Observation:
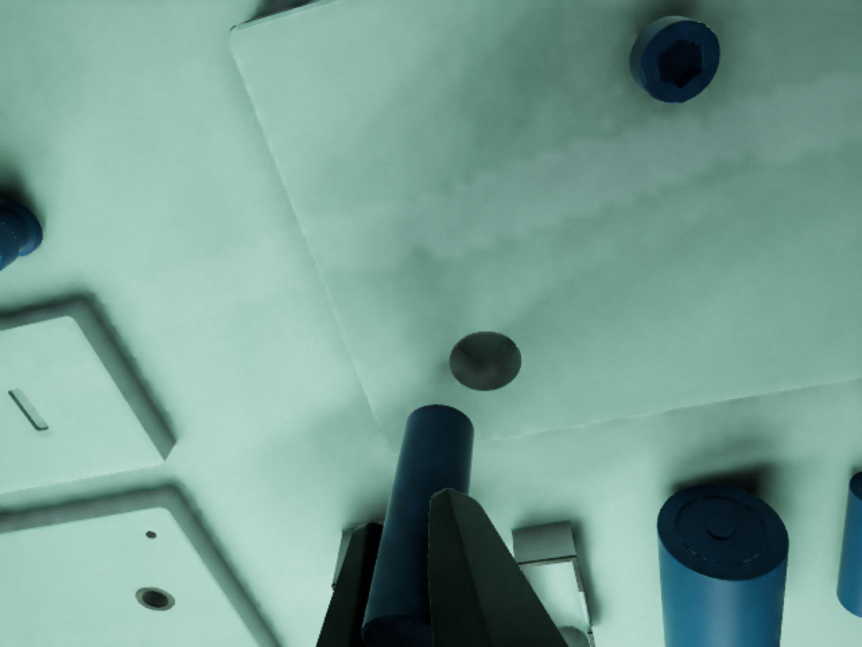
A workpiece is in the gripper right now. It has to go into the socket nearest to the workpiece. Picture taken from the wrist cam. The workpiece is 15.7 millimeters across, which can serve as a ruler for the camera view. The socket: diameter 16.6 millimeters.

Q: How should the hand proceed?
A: Swing the workpiece's tail end 4.7° to the right and 4.5° nearer to the camera, pivoting on its leading end. Move the workpiece 10.7 mm to the right and 9.5 mm nearer to the camera. Then push it straight in.
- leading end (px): (439, 428)
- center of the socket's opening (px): (485, 362)
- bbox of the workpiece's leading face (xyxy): [405, 403, 474, 452]
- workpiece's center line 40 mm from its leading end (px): (415, 592)
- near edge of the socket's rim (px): (485, 331)
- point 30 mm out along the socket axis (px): (491, 449)
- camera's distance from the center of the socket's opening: 14.7 cm
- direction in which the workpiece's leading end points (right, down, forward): [0.12, -0.58, 0.81]
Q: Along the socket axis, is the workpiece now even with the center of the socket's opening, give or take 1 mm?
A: no
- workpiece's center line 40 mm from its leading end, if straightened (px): (433, 582)
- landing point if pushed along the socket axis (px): (441, 394)
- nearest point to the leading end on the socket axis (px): (487, 394)
